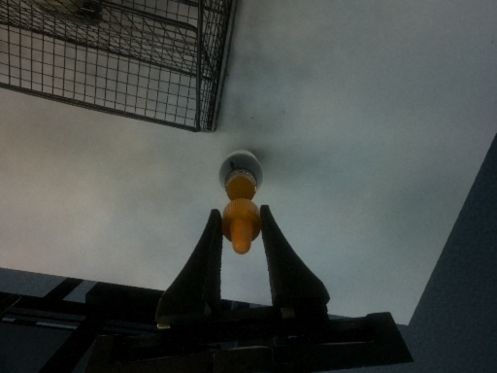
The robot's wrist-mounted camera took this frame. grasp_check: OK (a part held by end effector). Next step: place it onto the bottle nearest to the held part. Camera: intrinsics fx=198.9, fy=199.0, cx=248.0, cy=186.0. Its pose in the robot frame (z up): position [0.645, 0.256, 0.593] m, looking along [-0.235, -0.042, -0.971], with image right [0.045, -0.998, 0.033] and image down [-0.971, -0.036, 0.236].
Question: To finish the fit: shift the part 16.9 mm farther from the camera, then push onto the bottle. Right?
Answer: No. That move goes the wrong way. Swing the part's tail end 4.9° closer to the camera, pivoting on its leading end. Shift the part 16.9 mm closer to the camera. Then guide it straight on.
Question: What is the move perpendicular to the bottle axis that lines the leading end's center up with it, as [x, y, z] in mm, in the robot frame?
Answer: [16.9, 1.1, 0.0]
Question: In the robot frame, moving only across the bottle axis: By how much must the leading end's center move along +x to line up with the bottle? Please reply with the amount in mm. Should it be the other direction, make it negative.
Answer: +16.9
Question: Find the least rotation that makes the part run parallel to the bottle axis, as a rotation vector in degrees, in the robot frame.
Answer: [-1, 5, 0]
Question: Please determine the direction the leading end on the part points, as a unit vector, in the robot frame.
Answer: [0.09, 0.01, -1.00]
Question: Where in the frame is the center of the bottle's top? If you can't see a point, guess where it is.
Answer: (240, 191)
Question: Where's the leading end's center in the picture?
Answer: (241, 215)
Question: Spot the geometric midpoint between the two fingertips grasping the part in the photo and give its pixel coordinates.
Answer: (241, 214)
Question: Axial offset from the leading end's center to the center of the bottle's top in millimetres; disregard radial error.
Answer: Unclear when looking along the axis: probably 13 to 32 mm. A look from the side would help.
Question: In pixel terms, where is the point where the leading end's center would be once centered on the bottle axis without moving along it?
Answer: (240, 196)
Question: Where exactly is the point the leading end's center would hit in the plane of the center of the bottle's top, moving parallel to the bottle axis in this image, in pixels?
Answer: (241, 209)
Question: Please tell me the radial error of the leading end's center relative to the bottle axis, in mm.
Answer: 17.0 mm
